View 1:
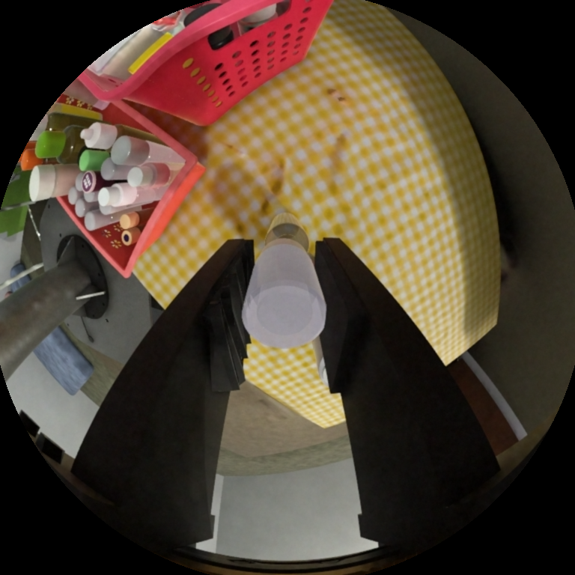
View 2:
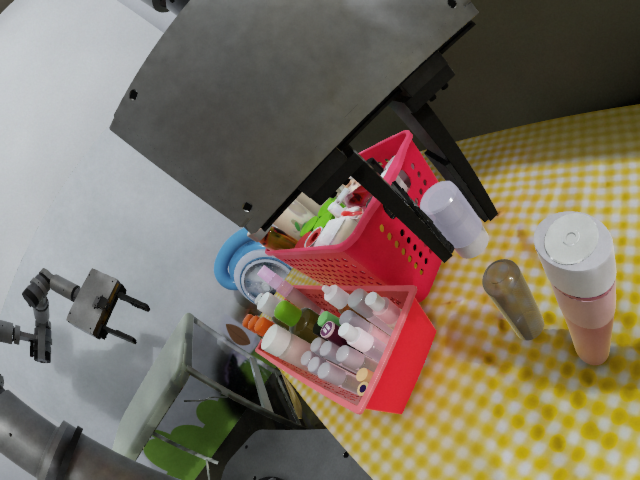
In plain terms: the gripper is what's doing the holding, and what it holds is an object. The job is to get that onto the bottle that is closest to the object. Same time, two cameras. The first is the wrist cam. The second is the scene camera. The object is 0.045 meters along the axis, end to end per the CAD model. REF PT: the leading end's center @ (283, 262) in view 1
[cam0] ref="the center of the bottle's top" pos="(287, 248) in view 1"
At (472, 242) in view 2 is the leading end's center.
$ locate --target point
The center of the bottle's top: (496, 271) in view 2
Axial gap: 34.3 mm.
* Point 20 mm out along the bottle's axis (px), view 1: (288, 257)
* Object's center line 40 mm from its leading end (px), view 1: (284, 310)
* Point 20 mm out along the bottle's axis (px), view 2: (486, 255)
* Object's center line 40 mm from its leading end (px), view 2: (441, 201)
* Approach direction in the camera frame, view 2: [0.72, 0.59, 0.35]
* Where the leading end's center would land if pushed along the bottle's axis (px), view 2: (492, 271)
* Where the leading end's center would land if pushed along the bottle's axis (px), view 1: (283, 244)
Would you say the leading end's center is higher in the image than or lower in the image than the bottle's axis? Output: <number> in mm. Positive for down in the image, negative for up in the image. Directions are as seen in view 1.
-2.5
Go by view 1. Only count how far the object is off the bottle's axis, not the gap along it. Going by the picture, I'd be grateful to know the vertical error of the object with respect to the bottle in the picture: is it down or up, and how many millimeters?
Up, 2.5 mm
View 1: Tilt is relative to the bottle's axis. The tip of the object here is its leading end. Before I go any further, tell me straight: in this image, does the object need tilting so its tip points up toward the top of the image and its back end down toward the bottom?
No
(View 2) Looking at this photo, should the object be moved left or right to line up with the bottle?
It should be moved right.
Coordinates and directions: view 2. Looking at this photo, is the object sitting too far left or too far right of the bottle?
It's sitting too far left.
